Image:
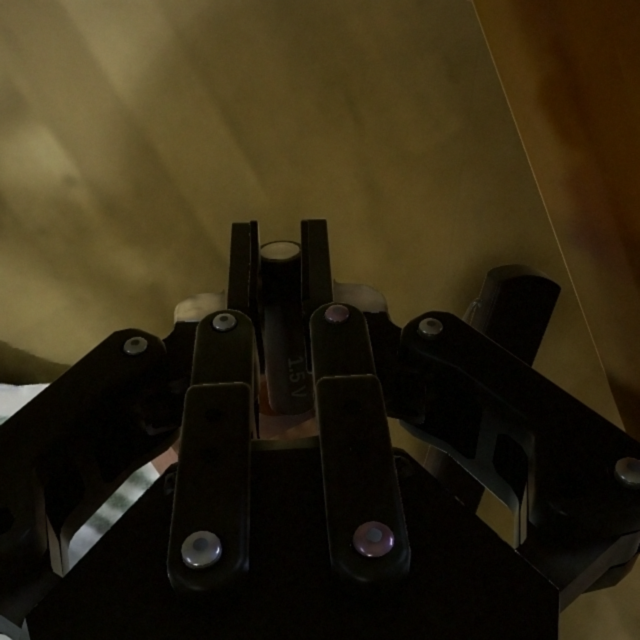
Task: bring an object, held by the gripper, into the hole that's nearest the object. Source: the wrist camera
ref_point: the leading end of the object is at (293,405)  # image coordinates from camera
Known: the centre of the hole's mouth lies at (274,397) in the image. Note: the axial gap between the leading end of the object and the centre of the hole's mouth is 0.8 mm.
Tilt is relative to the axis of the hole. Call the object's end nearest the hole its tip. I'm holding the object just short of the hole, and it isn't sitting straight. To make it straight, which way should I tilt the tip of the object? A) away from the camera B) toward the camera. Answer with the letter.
A
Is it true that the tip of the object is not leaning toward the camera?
No
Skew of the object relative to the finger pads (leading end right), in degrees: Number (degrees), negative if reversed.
1
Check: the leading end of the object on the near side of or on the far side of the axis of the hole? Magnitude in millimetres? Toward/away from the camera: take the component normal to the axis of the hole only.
near side, 3.9 mm
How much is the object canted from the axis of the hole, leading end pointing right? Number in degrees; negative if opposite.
6
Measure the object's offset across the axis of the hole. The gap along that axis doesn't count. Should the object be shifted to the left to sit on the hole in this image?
Yes
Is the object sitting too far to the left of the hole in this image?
No
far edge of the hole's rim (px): (275,379)
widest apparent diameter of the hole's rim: 51 px
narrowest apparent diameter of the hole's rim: 36 px
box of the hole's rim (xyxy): [249, 379, 300, 416]
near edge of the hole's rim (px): (274,416)
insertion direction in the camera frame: [-0.05, 0.77, 0.64]
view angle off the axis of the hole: 45°
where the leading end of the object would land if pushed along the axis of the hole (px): (293,407)
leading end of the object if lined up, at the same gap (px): (274,395)
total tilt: 10°
